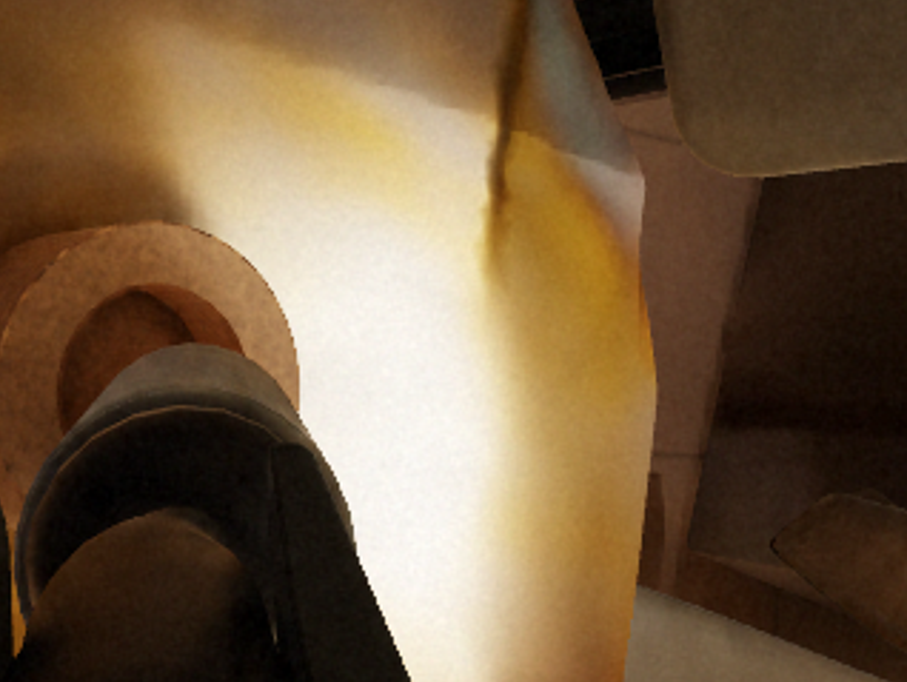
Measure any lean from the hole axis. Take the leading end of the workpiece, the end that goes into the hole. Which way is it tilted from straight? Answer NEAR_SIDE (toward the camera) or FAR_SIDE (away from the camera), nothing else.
FAR_SIDE

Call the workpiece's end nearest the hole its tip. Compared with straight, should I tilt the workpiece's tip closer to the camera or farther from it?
Closer to the camera.

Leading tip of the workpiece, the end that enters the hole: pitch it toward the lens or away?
Toward the lens

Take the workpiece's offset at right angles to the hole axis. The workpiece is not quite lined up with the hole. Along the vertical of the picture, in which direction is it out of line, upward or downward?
Downward

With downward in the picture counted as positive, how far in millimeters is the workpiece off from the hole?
+10.8 mm

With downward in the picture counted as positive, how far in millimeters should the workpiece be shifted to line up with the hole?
-10.8 mm

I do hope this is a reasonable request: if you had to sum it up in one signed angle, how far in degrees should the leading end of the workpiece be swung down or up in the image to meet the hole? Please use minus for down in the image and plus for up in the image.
-7°

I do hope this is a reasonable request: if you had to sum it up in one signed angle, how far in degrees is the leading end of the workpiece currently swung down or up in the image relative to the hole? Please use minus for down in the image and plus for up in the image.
+7°

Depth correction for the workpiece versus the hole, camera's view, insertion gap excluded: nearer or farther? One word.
nearer

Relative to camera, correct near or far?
Near
